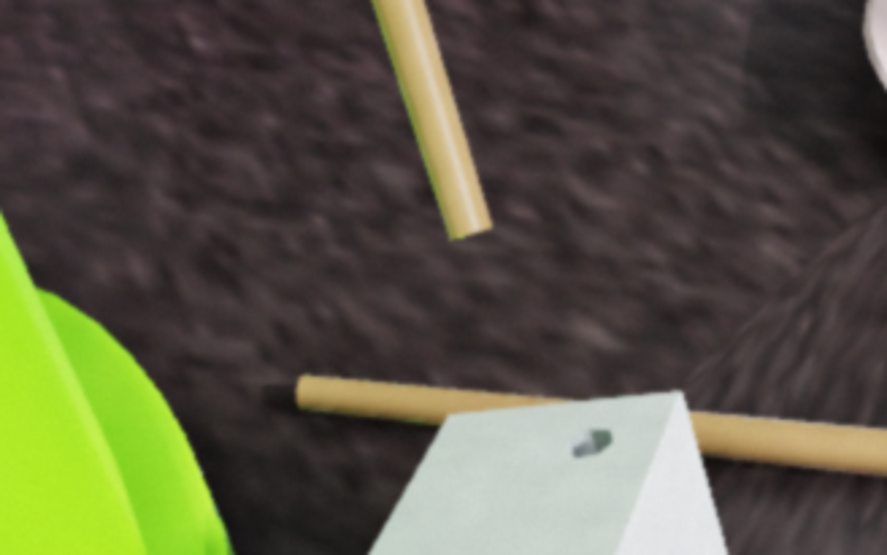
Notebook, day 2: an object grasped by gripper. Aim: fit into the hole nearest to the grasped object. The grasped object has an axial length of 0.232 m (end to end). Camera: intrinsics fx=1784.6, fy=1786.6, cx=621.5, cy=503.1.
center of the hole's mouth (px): [588, 442]
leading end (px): [472, 233]
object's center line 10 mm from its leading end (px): [442, 136]
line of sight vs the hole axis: 60.4°
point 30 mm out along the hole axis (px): [506, 184]
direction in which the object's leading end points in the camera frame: [0.29, 0.95, 0.14]
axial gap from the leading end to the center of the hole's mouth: 24.3 mm
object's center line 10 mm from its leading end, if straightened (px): [442, 141]
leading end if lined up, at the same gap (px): [523, 237]
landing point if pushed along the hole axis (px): [539, 434]
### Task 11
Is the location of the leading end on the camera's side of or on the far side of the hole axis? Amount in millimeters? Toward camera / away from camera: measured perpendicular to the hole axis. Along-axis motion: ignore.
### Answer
5.0 mm to the far side
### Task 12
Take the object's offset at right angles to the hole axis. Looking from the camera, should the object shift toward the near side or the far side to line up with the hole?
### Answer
Near side
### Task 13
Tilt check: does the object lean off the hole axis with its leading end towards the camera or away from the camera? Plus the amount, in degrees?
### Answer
23.8° towards
